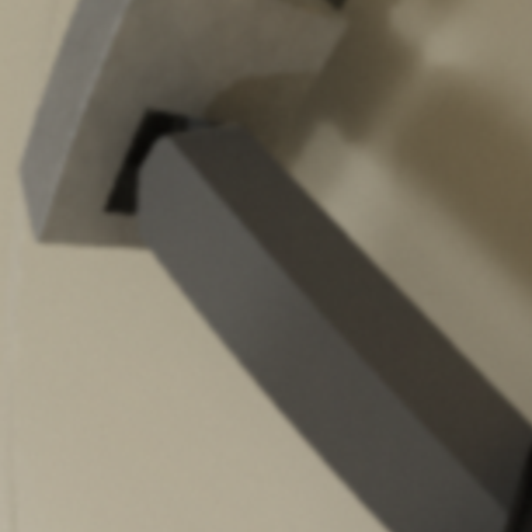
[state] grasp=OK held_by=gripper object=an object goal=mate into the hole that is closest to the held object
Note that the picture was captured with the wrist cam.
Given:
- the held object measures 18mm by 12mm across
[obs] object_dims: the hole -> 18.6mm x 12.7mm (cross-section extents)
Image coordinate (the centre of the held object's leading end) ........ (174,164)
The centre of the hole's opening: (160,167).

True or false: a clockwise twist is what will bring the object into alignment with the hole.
True

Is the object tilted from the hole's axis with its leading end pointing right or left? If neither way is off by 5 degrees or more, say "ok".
Left

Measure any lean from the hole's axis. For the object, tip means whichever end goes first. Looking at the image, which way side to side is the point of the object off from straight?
Left

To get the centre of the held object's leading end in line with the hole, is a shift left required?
Yes

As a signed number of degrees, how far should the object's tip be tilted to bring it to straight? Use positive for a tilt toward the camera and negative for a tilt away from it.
-9.5°

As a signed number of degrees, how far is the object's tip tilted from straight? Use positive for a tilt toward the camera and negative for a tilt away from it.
+9.5°

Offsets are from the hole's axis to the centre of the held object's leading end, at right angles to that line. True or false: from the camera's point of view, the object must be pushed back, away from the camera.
True

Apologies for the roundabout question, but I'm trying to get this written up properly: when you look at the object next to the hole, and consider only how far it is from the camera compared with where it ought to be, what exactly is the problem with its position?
It's too close to the camera
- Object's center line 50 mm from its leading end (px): (415,435)
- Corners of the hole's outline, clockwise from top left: (146,108), (221,123), (173,218), (103,212)
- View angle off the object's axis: 52.4 degrees
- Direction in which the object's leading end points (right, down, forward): [-0.68, -0.67, 0.30]
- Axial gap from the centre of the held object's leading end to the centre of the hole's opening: 4 mm
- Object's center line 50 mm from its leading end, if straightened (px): (345,466)
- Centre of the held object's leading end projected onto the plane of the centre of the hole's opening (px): (165,146)
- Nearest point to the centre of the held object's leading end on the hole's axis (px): (169,185)
